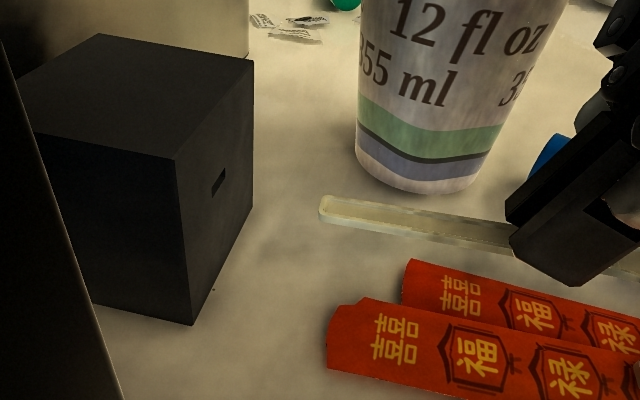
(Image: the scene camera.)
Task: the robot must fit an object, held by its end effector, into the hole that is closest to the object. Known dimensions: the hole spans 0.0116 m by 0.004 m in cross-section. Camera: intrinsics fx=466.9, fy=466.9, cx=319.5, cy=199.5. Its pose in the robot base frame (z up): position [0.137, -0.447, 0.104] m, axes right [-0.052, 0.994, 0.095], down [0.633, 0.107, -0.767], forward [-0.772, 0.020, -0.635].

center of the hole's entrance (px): (218, 182)

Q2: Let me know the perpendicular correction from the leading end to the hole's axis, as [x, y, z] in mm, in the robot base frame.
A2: [-1.7, 0.3, 0.2]

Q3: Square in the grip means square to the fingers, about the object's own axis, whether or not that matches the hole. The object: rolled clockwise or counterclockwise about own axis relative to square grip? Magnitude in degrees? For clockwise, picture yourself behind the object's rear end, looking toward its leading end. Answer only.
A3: 0 degrees
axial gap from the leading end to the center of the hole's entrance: 32 mm

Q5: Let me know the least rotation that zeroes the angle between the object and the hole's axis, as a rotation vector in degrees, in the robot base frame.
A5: [-1, 0, -2]
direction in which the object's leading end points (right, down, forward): [-0.98, -0.17, 0.08]
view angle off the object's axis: 86 degrees

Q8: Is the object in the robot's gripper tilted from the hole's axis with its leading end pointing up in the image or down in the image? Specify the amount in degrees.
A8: down, 2 degrees
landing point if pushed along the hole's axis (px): (216, 186)
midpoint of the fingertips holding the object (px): (538, 239)
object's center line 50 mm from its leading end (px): (491, 236)

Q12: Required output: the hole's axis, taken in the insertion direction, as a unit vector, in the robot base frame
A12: [-0.15, -0.99, 0.00]

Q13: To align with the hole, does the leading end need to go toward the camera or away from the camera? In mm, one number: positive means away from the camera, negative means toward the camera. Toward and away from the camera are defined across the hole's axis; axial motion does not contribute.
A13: 1
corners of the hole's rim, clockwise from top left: (225, 166), (225, 177), (211, 198), (211, 188)

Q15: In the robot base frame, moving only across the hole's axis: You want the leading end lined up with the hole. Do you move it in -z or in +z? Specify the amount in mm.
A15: 0 mm

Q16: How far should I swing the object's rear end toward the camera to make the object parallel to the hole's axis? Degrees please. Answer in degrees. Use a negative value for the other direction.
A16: 1
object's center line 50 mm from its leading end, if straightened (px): (490, 242)

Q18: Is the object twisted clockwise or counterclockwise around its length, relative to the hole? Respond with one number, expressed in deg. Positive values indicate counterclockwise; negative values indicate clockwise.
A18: 2
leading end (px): (319, 207)

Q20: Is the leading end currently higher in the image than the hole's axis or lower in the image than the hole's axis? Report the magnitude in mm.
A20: lower, 1 mm

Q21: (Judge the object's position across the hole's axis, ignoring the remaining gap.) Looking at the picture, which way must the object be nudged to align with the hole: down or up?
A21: Up
